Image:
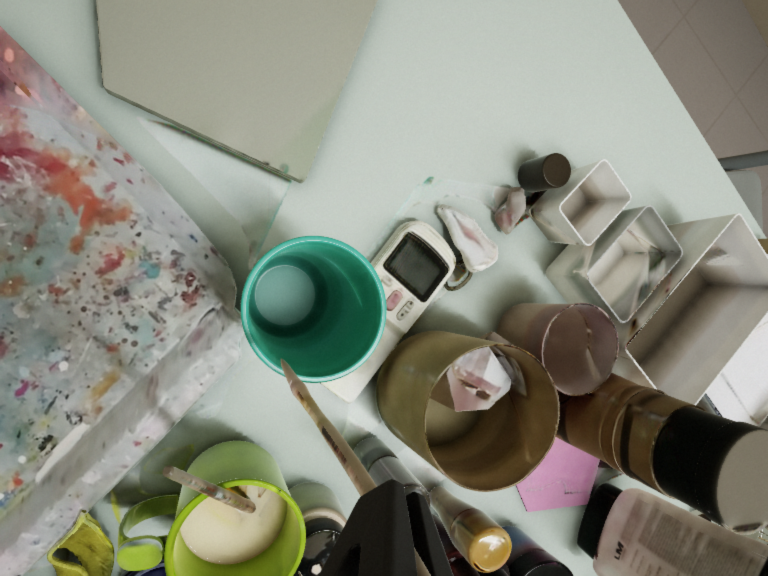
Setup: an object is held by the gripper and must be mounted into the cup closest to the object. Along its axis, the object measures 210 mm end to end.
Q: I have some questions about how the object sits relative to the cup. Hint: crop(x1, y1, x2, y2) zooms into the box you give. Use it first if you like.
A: crop(20, 116, 480, 576)
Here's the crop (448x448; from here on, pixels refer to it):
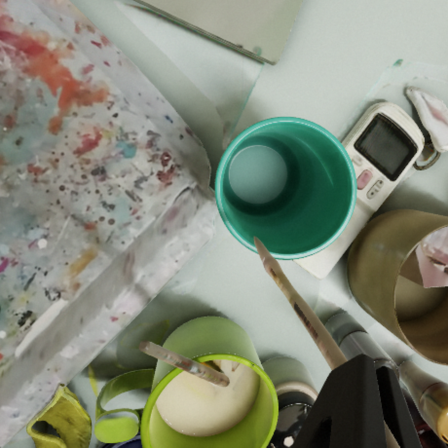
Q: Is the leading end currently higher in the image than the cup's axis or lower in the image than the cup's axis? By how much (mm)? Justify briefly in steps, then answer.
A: Leading end at (256, 239), cup at (289, 189)
Gap along the axis ≈ 13.3 mm
Pushed straight in, it lands at (253, 234)
Its miss has a component of 43.7 px down in the image
Scale that way ≈ 1.66 px/mm
Offset = 43.7 / 1.66 = 26.3 mm
=> 26.3 mm lower
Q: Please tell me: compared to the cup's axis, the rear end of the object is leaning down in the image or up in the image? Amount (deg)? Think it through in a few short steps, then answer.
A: Leading end at (256, 239)
50 mm back along its center line: (270, 261)
If it were straight, that would be at (270, 259)
The difference has a component of 1.8 px down in the image
At about 2.07 px/mm, that's 1.8 / 2.07 = 0.9 mm
Its rear end leans asin(0.9 / 50) = 1° that way, so its leading end points up in the image
=> 1° down
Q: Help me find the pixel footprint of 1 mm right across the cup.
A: 1.6
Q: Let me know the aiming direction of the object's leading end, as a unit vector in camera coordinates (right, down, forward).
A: [-0.31, -0.08, 0.95]
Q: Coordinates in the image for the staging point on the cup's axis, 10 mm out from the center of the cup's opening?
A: (292, 191)
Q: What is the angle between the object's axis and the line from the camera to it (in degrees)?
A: 15
